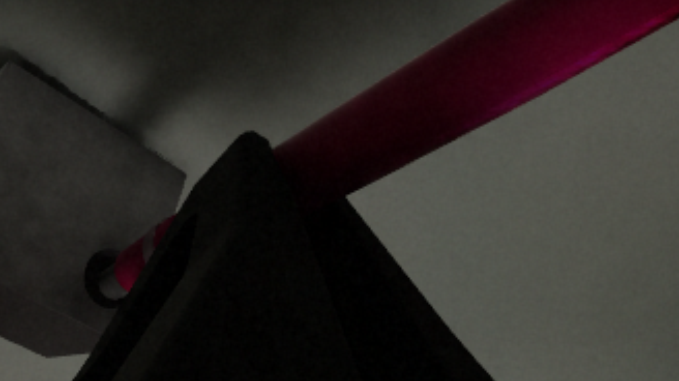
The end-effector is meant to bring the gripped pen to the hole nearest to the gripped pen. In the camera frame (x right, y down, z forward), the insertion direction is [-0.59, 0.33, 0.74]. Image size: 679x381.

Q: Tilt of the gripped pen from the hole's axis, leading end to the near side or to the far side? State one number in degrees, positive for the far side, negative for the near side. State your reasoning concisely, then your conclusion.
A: If it were straight, the gripped pen would be seen about 30° from end-on
It's seen about 23° from end-on
Its tail end leans 30 - 23 = 7° to the near side, so its leading end points to the far side
Final answer: 7
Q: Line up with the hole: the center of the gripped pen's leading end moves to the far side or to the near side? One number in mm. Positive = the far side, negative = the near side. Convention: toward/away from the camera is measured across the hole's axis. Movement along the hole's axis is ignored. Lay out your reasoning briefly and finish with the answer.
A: Leading end at (113, 283), hole at (110, 278)
Gap along the axis ≈ 2.2 mm
Pushed straight in, it lands at (107, 284)
Its miss has a component of 3.7 px to the near side
Scale that way ≈ 4.0 px/mm
Offset = 3.7 / 4.0 = 0.9 mm
Final answer: 0.9
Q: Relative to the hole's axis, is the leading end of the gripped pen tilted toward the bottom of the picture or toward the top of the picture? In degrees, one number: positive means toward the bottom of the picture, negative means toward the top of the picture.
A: 6
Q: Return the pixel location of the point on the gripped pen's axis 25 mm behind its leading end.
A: (160, 256)
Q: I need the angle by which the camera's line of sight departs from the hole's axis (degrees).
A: 30
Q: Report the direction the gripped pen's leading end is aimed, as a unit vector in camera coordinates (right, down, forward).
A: [-0.45, 0.42, 0.79]
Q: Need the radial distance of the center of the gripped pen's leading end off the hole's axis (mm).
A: 1.5
